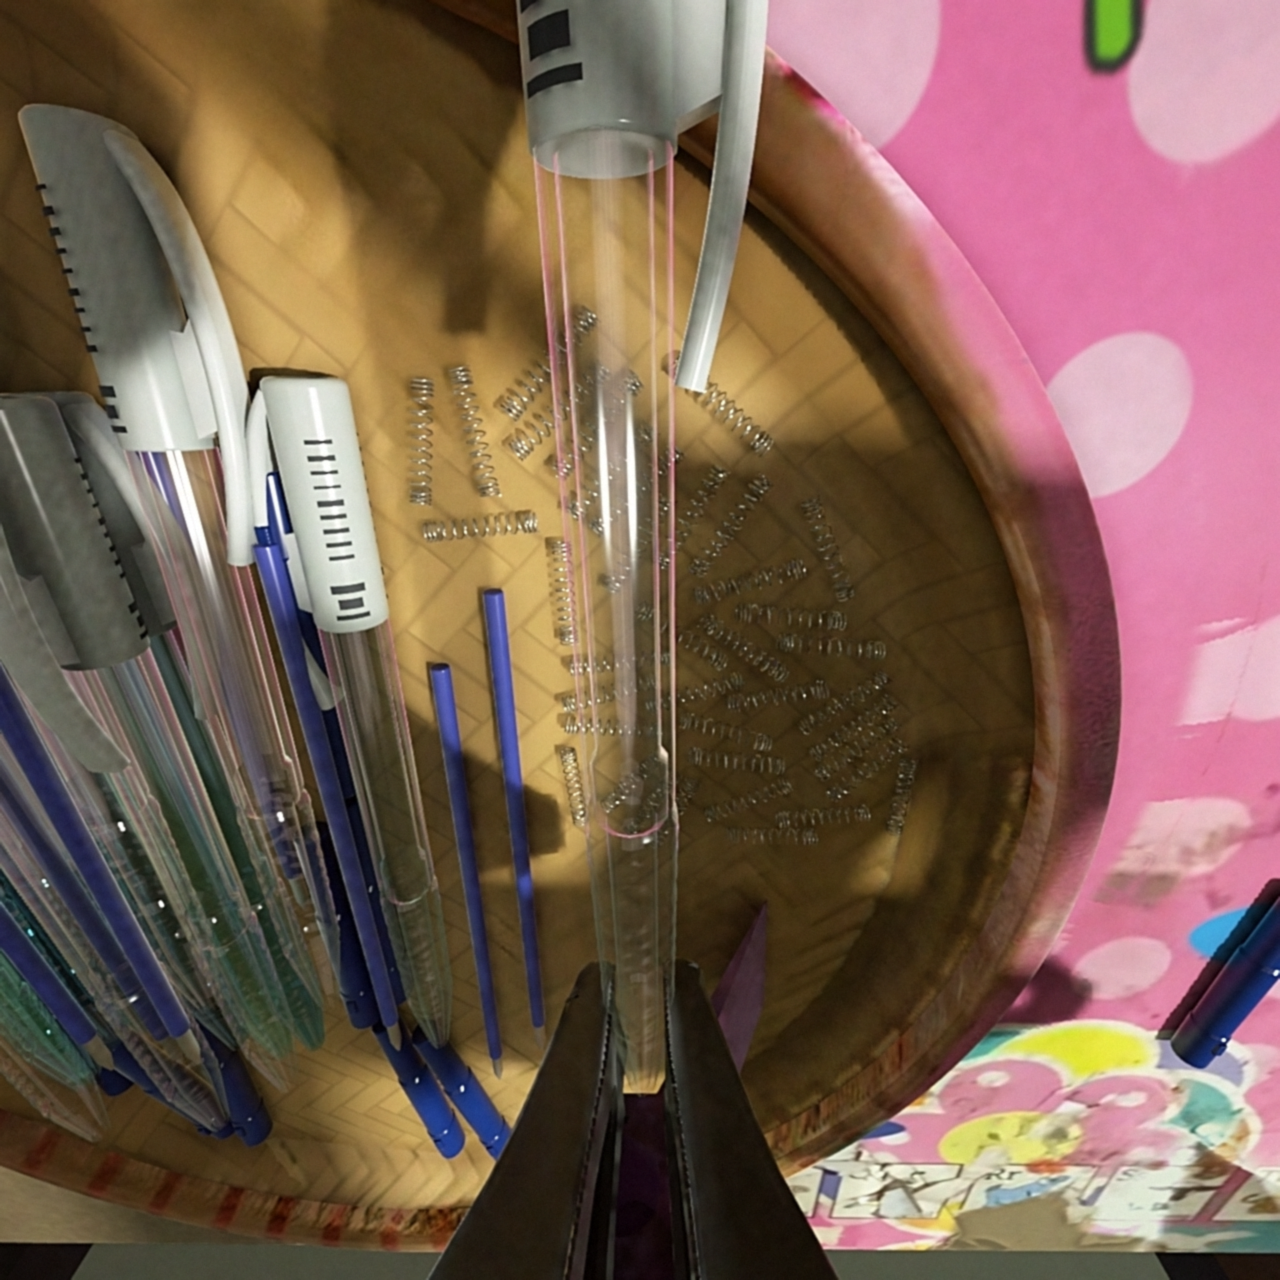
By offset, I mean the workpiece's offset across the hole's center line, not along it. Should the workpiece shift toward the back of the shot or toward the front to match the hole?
Toward the front
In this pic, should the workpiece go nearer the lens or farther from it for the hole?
Nearer
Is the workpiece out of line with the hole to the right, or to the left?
right
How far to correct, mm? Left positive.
5.0 mm
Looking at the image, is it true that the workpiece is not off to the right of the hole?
No
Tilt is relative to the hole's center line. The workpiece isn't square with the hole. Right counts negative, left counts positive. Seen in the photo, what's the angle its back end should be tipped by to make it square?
3.3°
